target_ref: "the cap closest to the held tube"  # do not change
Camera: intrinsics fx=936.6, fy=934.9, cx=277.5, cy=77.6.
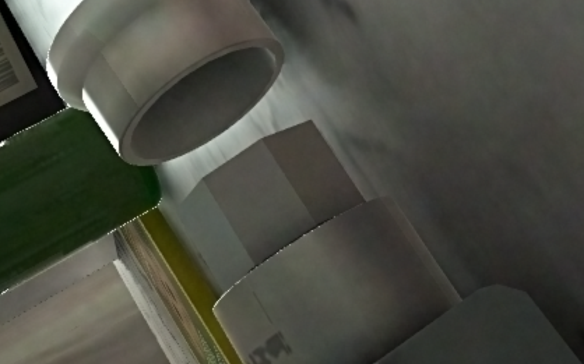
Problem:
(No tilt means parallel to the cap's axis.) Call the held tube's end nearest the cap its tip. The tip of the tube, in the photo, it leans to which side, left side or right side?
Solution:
right
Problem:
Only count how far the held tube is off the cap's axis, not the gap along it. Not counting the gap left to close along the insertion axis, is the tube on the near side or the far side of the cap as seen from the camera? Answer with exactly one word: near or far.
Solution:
near
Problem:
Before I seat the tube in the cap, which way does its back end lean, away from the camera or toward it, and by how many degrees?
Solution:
Away from the camera, by 4 degrees.
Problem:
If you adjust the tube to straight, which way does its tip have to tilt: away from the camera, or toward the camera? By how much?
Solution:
Away from the camera, 4 degrees
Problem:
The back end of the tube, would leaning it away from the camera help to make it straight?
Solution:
No
